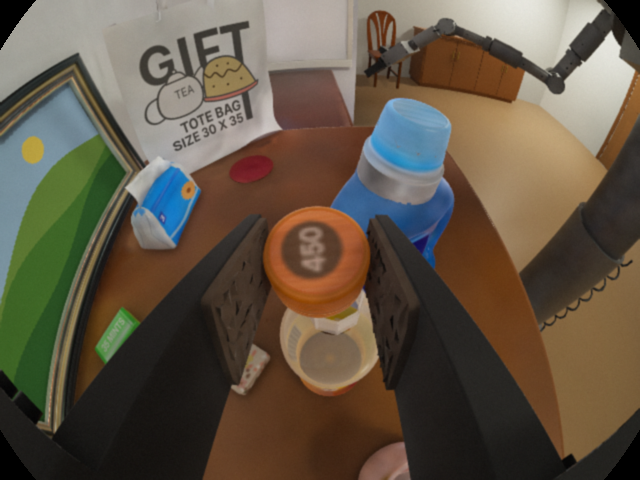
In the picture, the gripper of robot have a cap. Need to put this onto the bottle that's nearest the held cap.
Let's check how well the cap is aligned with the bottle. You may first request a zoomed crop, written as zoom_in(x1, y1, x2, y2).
zoom_in(250, 200, 400, 350)
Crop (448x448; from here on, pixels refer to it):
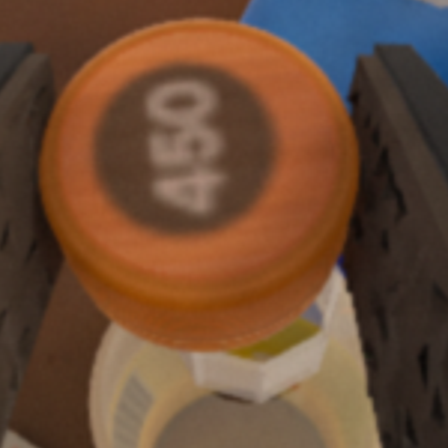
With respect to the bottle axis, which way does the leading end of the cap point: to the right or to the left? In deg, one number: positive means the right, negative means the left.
0
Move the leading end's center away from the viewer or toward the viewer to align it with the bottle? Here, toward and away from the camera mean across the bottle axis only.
Away
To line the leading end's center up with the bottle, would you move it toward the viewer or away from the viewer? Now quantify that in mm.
2.2 mm away
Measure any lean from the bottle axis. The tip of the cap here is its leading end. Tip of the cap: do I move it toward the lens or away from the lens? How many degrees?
Toward the lens, 9°
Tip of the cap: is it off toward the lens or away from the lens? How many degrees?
Away from the lens, 9°
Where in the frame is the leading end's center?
(204, 217)
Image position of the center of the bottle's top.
(252, 285)
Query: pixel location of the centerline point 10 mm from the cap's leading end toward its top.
(200, 182)
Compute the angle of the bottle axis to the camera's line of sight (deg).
25
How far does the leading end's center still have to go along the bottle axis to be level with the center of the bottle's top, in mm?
23.6 mm
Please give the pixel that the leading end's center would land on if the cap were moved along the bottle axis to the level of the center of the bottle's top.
(209, 299)
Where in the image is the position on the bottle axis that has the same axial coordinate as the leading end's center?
(257, 201)
